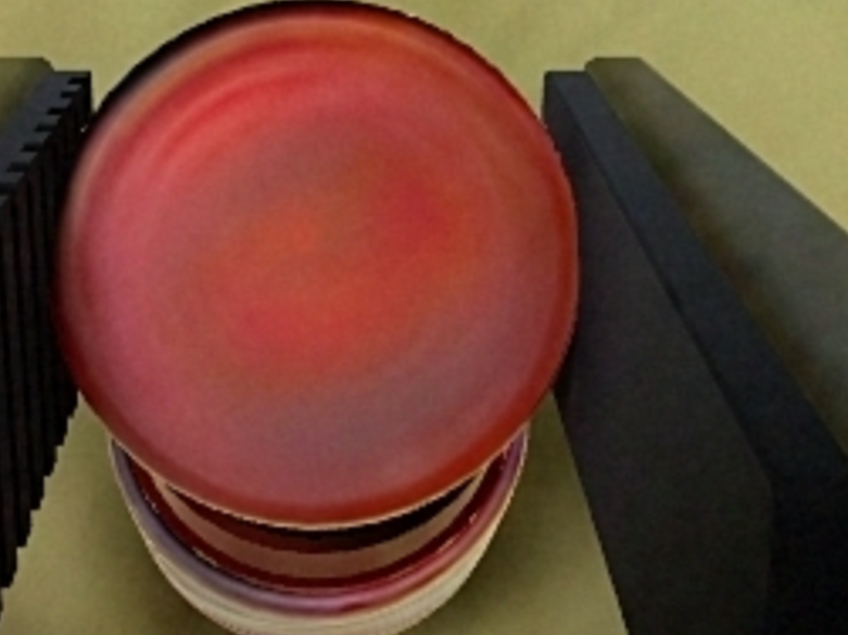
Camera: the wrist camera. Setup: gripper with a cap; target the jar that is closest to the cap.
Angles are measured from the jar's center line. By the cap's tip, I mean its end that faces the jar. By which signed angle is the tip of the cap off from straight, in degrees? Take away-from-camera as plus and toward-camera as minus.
+13°
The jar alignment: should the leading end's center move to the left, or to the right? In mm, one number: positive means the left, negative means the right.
-0.1
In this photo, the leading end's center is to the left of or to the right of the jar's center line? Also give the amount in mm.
left, 0.1 mm
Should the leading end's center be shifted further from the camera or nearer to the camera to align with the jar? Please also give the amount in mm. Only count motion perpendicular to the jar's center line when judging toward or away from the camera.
nearer, 3.7 mm
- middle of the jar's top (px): [317, 356]
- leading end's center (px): [316, 279]
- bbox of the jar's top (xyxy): [122, 179, 514, 553]
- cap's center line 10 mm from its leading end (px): [313, 256]
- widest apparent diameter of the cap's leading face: 489 px
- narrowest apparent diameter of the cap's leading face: 481 px
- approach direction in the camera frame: [0.00, 0.40, 0.92]
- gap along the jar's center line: 5.5 mm
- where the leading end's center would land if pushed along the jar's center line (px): [315, 307]
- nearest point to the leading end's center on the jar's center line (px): [317, 331]
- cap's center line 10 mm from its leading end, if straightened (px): [316, 222]
